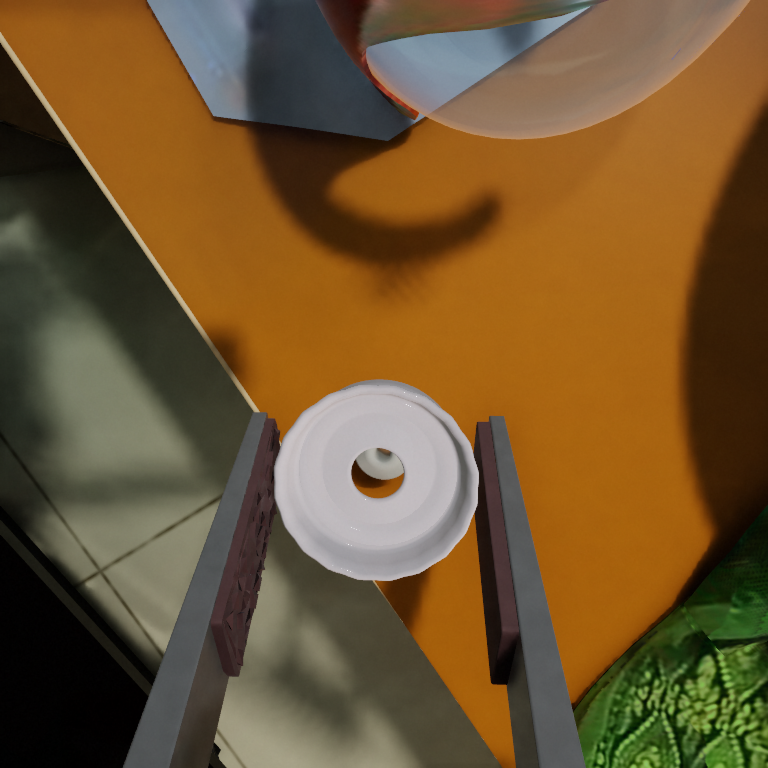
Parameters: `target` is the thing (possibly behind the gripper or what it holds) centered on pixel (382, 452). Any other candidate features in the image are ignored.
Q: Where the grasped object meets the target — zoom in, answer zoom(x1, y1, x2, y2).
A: zoom(270, 390, 480, 600)
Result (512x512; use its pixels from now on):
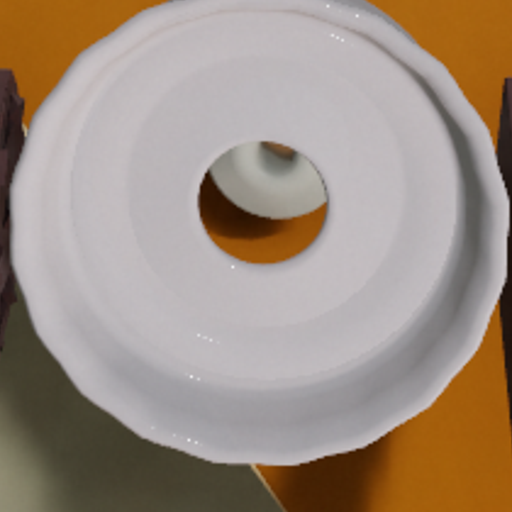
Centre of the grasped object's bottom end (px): (268, 162)
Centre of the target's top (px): (274, 151)
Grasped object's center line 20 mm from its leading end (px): (258, 224)
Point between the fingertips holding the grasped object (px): (263, 139)
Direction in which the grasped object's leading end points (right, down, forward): [0.04, -0.18, 0.98]
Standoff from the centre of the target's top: 10.9 mm
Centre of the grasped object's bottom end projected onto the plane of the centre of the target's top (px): (279, 133)
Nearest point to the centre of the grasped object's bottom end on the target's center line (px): (263, 181)
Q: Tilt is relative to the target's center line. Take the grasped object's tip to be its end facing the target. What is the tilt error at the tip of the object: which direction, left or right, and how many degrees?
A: Left, 4°
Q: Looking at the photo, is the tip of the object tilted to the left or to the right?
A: To the left.
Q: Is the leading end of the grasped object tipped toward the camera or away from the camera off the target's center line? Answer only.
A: Away
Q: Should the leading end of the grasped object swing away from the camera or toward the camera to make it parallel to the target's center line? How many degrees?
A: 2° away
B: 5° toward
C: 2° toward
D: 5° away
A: C
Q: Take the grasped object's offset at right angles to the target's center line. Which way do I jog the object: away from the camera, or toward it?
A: away
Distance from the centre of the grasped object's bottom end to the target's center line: 2.3 mm
